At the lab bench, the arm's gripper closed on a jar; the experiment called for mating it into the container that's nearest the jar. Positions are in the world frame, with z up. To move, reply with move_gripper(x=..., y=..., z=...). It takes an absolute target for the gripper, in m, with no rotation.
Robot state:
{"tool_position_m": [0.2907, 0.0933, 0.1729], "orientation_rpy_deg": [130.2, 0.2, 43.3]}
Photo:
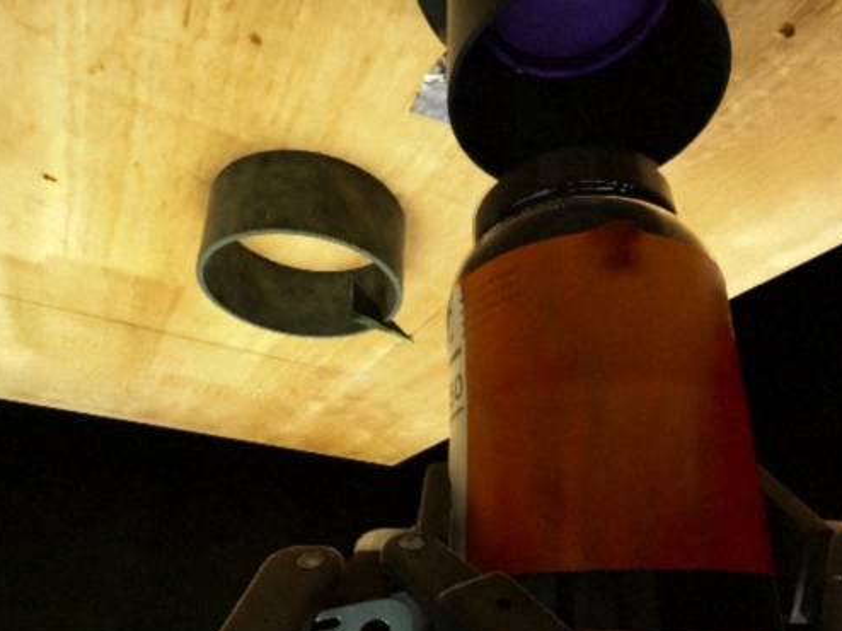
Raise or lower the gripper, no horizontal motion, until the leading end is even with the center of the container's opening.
move_gripper(x=0.2907, y=0.0933, z=0.1375)
